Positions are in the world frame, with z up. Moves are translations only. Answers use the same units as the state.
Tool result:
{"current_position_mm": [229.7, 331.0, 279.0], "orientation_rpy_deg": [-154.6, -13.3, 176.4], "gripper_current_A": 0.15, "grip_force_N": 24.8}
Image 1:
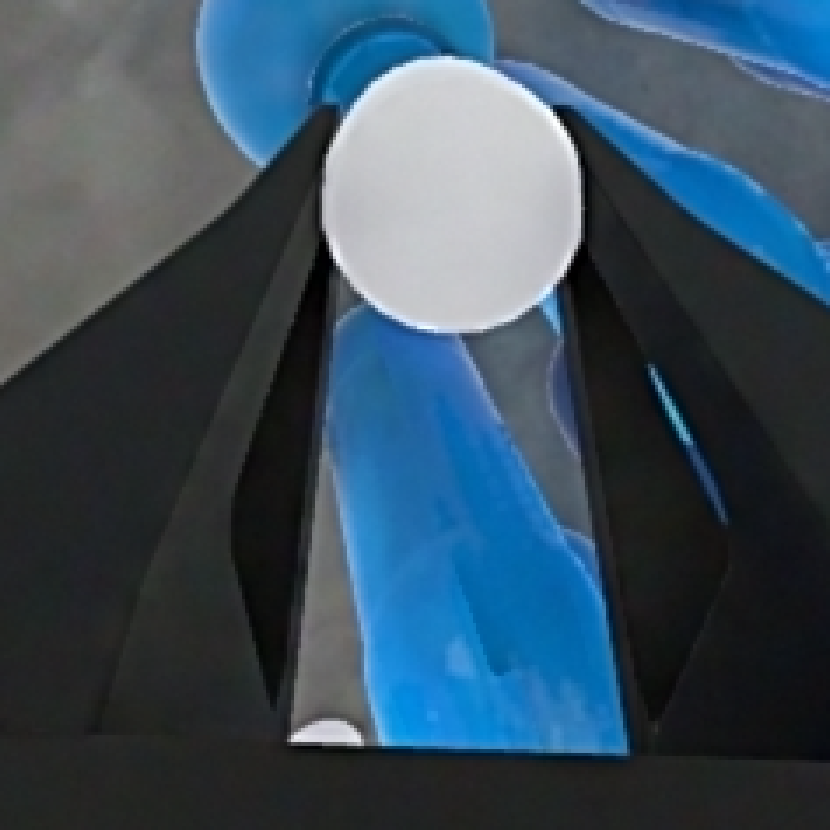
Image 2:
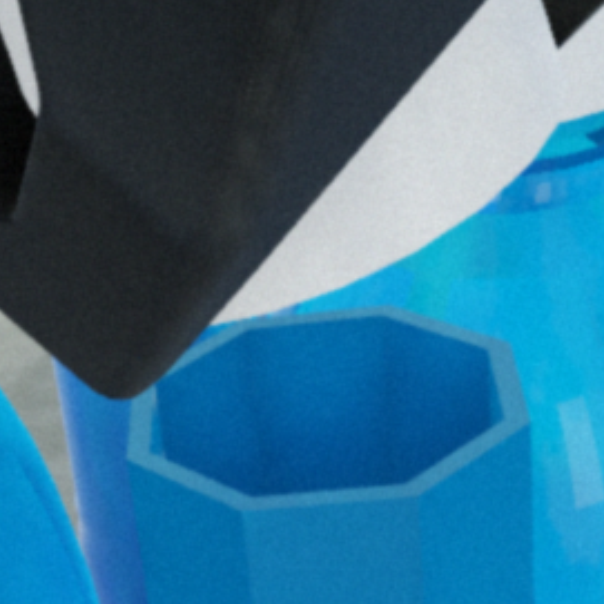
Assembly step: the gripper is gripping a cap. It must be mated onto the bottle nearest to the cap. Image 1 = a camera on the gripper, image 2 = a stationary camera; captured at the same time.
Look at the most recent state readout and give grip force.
24.8 N

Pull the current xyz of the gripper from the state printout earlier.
[229.7, 331.0, 279.0]
